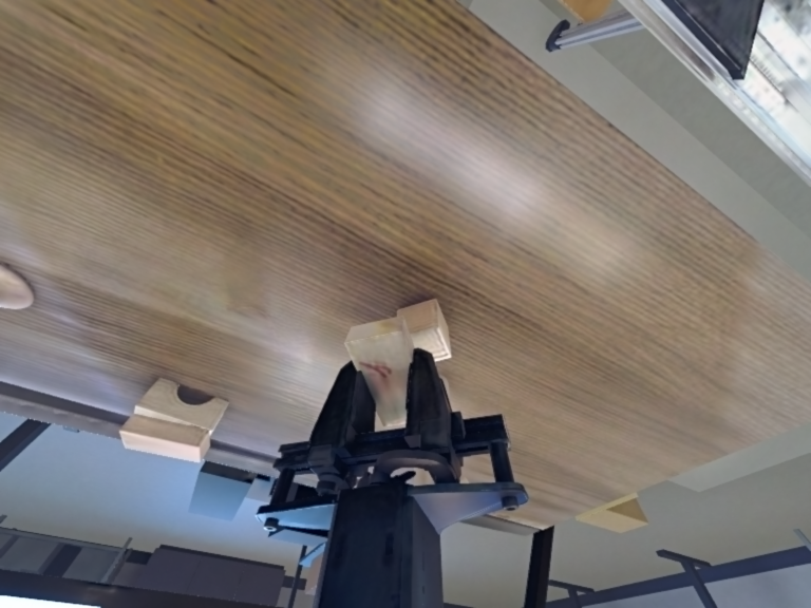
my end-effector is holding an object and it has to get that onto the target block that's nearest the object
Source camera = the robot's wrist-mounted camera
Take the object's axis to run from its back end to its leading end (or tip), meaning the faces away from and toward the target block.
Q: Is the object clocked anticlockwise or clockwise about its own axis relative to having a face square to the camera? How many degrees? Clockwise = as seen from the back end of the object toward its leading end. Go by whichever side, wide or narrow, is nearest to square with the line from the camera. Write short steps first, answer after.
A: Across its leading end, its midline runs from (370, 369) to (419, 360)
Square to the camera, that would run from (368, 361) to (419, 369)
So it's rolled about 25° anticlockwise
So: Anticlockwise, 25°

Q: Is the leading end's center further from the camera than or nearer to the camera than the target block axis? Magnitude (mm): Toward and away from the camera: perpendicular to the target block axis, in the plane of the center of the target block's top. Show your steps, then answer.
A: Leading end at (394, 365), target block at (423, 348)
Gap along the axis ≈ 21.9 mm
Pushed straight on, it lands at (396, 338)
Its miss has a component of 9.5 px nearer to the camera
Scale that way ≈ 1.17 px/mm
Offset = 9.5 / 1.17 = 8.1 mm
So: Nearer, 8.1 mm

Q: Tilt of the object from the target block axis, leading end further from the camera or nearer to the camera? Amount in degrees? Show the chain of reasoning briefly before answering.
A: If it were straight, the object would be seen about 48° from end-on
It's seen about 40° from end-on
Its back end leans 48 - 40 = 8° nearer to the camera, so its leading end points further from the camera
So: Further, 8°

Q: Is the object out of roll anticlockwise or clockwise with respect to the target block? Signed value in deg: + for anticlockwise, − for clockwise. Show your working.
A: Across its leading end, its midline runs from (370, 369) to (419, 360)
Matched to the target block, that would run from (370, 371) to (418, 358)
So it's rolled about 5° clockwise
So: -5
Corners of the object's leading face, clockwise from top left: (350, 326), (403, 314), (432, 399), (386, 406)
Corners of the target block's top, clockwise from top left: (393, 338), (438, 326), (452, 358), (410, 368)
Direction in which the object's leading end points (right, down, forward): [0.07, -0.47, 0.88]
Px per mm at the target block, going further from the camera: 1.1
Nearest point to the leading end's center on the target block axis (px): (424, 375)
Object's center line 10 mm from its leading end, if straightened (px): (393, 379)
